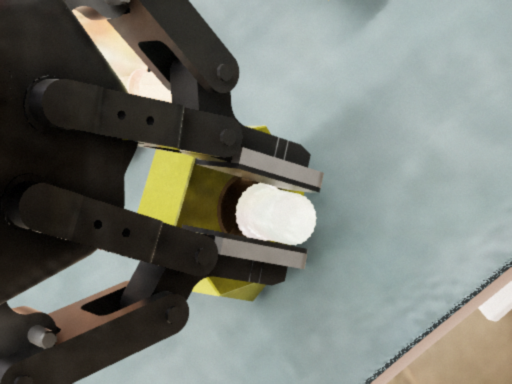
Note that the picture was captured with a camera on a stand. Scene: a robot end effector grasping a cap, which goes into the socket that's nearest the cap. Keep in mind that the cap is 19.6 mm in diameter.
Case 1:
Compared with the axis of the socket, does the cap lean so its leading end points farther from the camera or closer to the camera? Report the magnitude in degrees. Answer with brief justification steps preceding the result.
If it were straight, the cap would be seen about 44° from end-on
It's seen about 33° from end-on
Its back end leans 44 - 33 = 11° closer to the camera, so its leading end points farther from the camera
Answer: Farther, 11 deg

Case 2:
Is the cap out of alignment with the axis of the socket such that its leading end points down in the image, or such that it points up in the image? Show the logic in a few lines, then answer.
Leading end at (258, 211)
20 mm back along its center line: (292, 216)
If it were straight, that would be at (301, 214)
The difference has a component of 2.8 px down in the image
At about 3.11 px/mm, that's 2.8 / 3.11 = 0.9 mm
Its back end leans asin(0.9 / 20) = 3° that way, so its leading end points up in the image
Answer: Up

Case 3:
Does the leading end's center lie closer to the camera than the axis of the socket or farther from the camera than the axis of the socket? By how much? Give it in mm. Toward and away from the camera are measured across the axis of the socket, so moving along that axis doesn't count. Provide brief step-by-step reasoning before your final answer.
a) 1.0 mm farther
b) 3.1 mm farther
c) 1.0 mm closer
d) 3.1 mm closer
Leading end at (258, 211), socket at (244, 209)
Gap along the axis ≈ 4.2 mm
Pushed straight in, it lands at (250, 211)
Its miss has a component of 6.7 px farther from the camera
Scale that way ≈ 2.15 px/mm
Offset = 6.7 / 2.15 = 3.1 mm
Answer: b

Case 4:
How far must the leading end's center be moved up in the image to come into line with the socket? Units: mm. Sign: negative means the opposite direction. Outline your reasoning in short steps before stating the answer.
Leading end at (258, 211), socket at (244, 209)
Gap along the axis ≈ 4.2 mm
Pushed straight in, it lands at (250, 211)
Its miss has a component of 1.3 px down in the image
Scale that way ≈ 2.93 px/mm
Offset = 1.3 / 2.93 = 0.4 mm
Answer: +0.4
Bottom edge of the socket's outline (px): (241, 240)
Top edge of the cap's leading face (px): (261, 182)
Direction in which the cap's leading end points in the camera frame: [-0.53, -0.07, 0.85]
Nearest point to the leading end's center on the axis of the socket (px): (252, 209)
